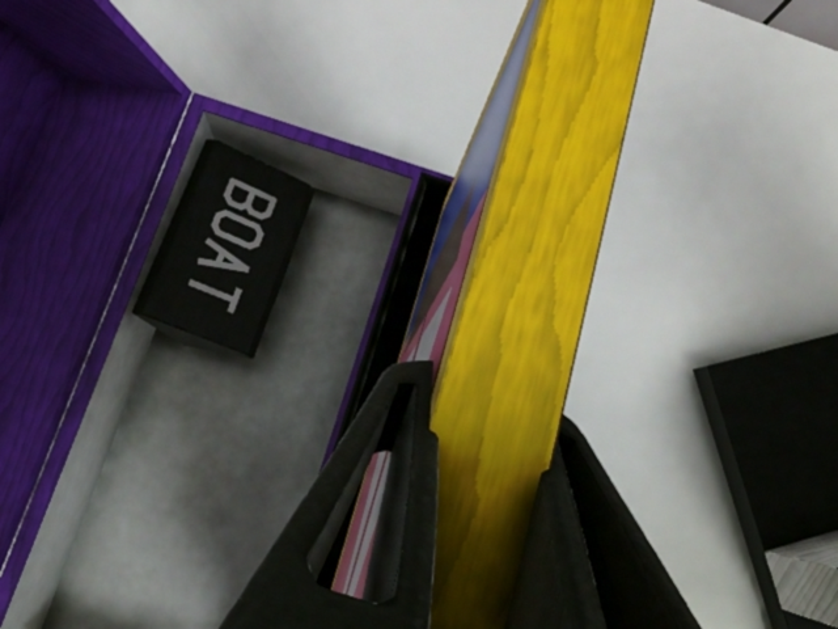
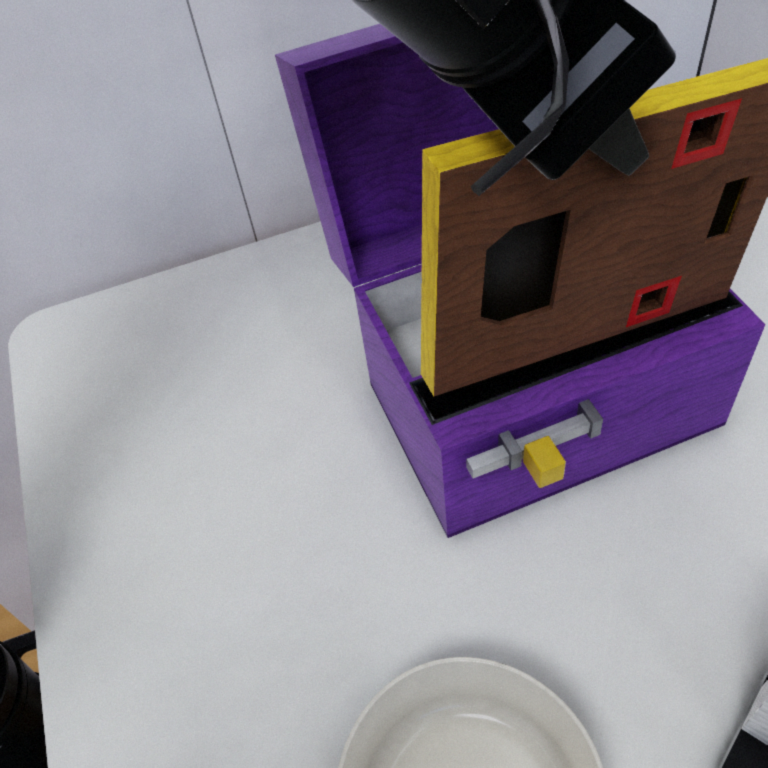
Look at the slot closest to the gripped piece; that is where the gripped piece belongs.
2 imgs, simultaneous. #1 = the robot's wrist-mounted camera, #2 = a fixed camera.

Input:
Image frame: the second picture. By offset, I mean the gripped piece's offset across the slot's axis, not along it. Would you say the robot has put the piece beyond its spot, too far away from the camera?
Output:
No
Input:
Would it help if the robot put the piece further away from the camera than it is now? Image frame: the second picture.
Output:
Yes
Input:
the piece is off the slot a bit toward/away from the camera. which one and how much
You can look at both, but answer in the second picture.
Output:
toward, 5.4 mm
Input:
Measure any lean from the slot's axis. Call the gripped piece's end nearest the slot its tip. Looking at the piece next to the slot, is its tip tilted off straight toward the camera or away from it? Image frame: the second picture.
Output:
Its tip is tilted off toward the camera.
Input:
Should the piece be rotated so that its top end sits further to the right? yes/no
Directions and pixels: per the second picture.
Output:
no
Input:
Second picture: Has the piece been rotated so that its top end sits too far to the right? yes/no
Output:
yes
